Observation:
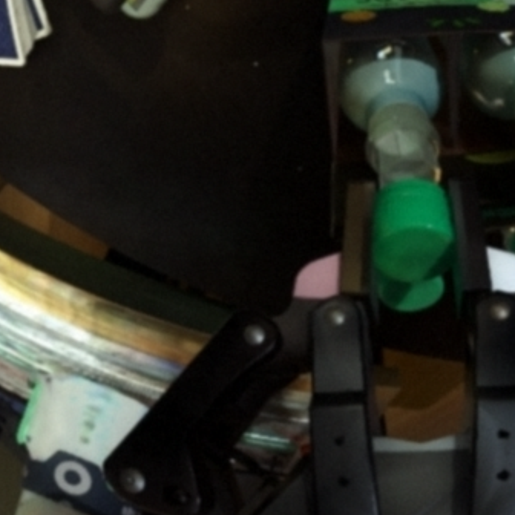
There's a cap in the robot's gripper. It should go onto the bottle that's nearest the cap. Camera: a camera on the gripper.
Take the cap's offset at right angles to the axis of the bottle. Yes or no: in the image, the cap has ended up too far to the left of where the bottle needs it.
Yes
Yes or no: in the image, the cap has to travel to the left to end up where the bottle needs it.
No
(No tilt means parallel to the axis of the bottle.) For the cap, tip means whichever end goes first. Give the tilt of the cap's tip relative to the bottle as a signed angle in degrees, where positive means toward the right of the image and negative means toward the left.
+5°
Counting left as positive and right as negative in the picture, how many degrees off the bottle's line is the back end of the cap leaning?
5°
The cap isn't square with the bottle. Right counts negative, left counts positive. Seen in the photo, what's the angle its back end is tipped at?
5°
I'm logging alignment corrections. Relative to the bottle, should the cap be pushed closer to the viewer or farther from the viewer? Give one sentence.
It should be pushed closer to the viewer.
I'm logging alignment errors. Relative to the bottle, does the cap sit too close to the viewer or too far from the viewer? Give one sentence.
It sits too far from the viewer.
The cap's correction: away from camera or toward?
Toward the camera.
